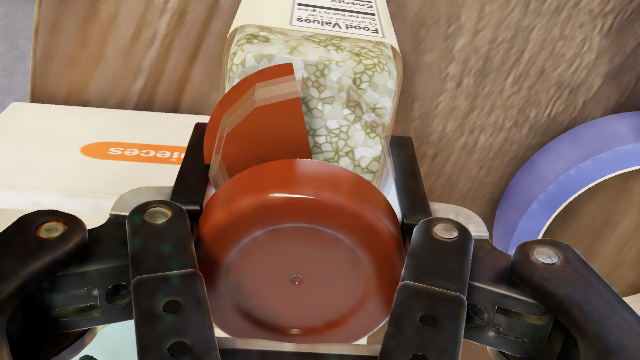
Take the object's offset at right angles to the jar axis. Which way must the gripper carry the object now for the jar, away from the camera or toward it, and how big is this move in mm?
Toward the camera, 15.6 mm.
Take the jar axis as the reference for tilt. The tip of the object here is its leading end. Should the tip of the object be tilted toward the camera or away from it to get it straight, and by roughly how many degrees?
Away from the camera, 4°
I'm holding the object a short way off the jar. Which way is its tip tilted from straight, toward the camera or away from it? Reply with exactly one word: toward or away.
toward
